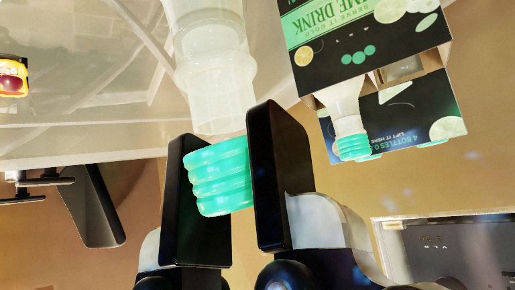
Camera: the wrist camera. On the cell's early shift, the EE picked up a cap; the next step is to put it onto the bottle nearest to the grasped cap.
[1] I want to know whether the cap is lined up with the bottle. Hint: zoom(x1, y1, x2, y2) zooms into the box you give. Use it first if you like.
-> zoom(150, 80, 300, 230)
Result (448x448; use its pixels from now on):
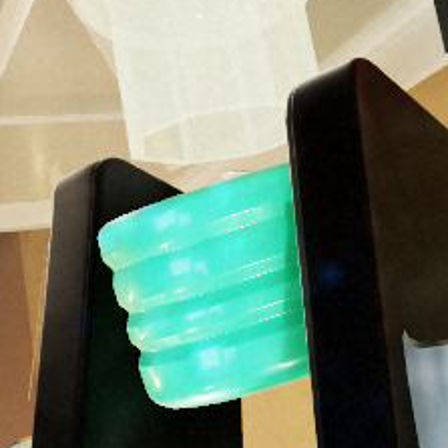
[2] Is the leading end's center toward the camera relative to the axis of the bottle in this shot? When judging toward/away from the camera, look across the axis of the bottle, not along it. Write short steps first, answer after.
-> Leading end at [227, 188], bottle at [226, 135]
Gap along the axis ≈ 5.8 mm
Pushed straight on, it lands at [217, 130]
Its miss has a component of 6.3 px toward the camera
Scale that way ≈ 2.76 px/mm
Offset = 6.3 / 2.76 = 2.3 mm
Answer: yes
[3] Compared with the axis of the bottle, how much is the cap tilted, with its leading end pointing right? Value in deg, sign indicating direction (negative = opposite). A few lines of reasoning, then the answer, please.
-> Leading end at [227, 188]
10 mm back along its center line: [259, 288]
If it were straight, that would be at [246, 291]
The difference has a component of 13.8 px right
At about 10.71 px/mm, that's 13.8 / 10.71 = 1.3 mm
Its back end leans asin(1.3 / 10) = 7° that way, so its leading end points left
Answer: -7
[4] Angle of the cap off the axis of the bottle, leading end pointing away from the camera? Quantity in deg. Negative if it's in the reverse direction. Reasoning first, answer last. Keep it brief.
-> If it were straight, the cap would be seen about 78° from end-on
It's seen about 87° from end-on
Its back end leans 87 - 78 = 9° away from the camera, so its leading end points toward the camera
Answer: -9
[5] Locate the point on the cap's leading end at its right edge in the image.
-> [355, 148]
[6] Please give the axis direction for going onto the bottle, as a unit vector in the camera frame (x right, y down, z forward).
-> [-0.19, -0.96, 0.19]
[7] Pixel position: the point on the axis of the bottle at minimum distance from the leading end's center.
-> [236, 191]
